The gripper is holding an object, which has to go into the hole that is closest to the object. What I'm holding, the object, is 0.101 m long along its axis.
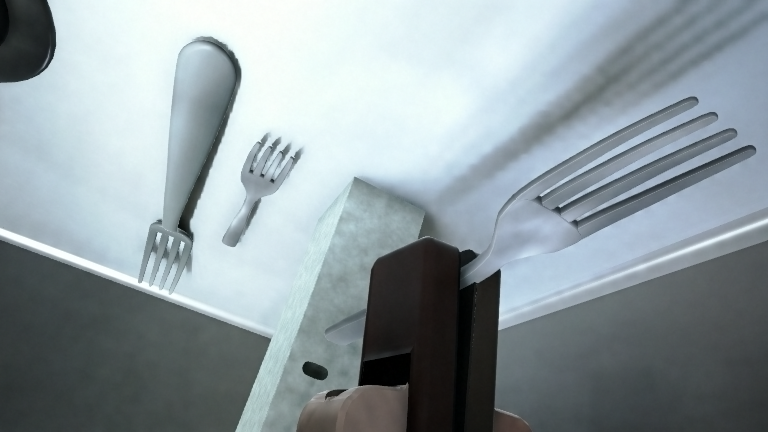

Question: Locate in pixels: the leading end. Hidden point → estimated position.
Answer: (333, 338)
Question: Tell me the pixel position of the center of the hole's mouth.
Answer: (315, 371)
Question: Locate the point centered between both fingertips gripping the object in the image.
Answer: (440, 259)
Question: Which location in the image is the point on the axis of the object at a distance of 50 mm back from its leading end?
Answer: (458, 274)
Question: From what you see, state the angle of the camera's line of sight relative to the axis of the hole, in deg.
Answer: 18.9 degrees
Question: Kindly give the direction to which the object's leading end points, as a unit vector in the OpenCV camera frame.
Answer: [-0.53, 0.40, 0.74]
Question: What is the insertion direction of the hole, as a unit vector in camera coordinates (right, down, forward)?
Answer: [-0.41, 0.37, 0.84]
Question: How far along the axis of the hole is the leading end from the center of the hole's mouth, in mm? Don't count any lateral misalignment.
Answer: 22.4 mm
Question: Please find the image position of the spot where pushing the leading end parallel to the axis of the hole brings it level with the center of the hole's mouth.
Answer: (307, 352)
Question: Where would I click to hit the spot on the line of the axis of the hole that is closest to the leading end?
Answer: (342, 359)
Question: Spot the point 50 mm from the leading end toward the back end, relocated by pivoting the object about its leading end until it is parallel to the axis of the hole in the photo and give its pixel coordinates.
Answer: (425, 286)
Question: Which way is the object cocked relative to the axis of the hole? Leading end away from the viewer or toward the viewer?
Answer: toward
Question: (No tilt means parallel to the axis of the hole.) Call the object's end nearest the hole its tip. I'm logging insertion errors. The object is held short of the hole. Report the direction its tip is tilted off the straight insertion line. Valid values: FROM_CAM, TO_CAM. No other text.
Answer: TO_CAM
